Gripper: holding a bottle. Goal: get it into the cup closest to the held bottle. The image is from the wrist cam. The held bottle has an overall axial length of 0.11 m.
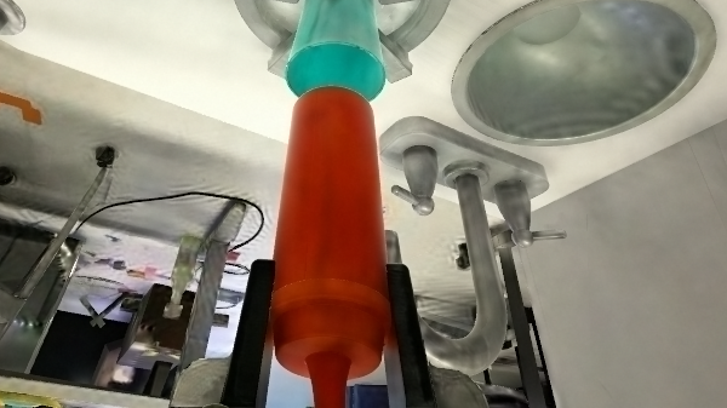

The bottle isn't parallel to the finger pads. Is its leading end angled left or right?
right

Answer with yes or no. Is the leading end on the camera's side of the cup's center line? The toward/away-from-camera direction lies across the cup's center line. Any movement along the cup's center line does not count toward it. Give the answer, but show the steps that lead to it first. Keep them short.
Leading end at (332, 114), cup at (335, 79)
Gap along the axis ≈ 26.2 mm
Pushed straight in, it lands at (335, 70)
Its miss has a component of 8.6 px towards the camera
Scale that way ≈ 1.43 px/mm
Offset = 8.6 / 1.43 = 6.0 mm
Answer: yes

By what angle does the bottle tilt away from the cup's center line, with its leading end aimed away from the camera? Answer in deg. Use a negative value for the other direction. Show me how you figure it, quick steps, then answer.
If it were straight, the bottle would be seen about 52° from end-on
It's seen about 45° from end-on
Its tail end leans 52 - 45 = 7° towards the camera, so its leading end points away from the camera
Answer: +7

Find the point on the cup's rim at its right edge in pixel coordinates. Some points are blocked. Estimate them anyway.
(383, 82)

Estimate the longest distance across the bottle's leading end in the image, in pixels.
81 px

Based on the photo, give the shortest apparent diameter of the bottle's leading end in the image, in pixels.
58 px

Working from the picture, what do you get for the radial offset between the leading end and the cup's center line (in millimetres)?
6.0 mm
